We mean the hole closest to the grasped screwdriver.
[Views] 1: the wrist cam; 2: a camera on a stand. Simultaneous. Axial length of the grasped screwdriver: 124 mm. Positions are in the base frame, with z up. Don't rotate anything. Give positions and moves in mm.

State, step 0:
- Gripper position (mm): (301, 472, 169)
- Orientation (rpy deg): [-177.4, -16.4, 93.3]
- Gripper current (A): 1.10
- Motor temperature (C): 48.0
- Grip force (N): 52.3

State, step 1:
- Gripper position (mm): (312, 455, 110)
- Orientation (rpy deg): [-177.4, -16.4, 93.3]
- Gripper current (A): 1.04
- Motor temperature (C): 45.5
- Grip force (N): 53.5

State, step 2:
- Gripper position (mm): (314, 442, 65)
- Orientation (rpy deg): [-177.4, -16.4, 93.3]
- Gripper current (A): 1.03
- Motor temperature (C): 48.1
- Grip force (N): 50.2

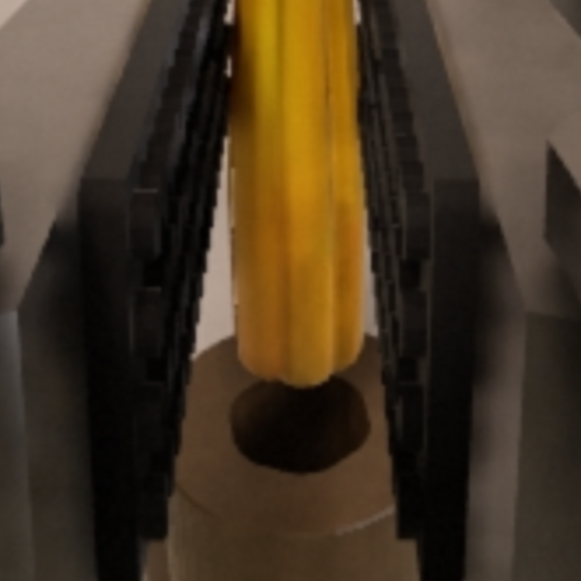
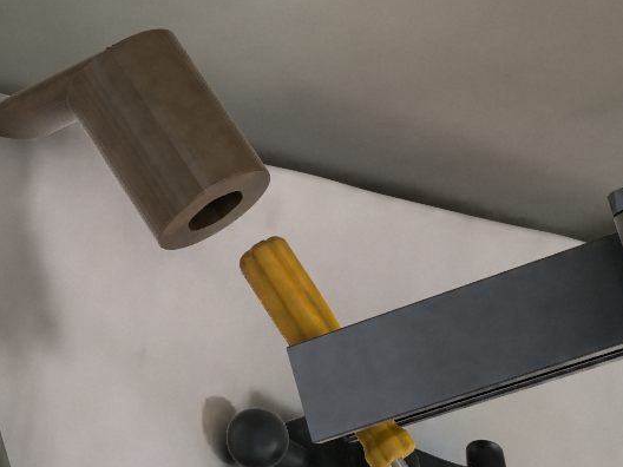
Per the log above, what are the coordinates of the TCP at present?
(314, 442, 65)
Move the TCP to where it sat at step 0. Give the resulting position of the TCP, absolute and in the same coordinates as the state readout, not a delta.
(301, 472, 169)
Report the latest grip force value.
50.2 N
